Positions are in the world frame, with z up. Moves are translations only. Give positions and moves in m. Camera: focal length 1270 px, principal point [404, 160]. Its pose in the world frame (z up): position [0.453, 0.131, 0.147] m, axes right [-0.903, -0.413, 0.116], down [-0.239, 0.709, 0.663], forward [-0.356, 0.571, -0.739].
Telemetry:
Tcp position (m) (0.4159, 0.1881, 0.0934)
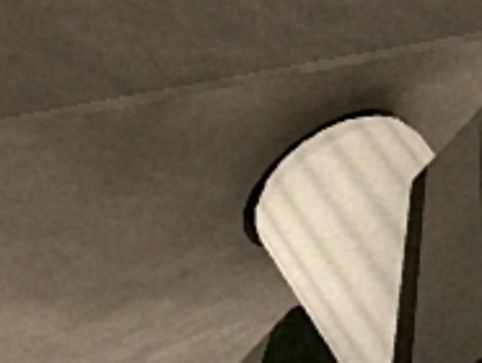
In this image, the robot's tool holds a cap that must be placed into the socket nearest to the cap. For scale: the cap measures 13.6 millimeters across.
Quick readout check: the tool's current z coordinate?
0.0934 m
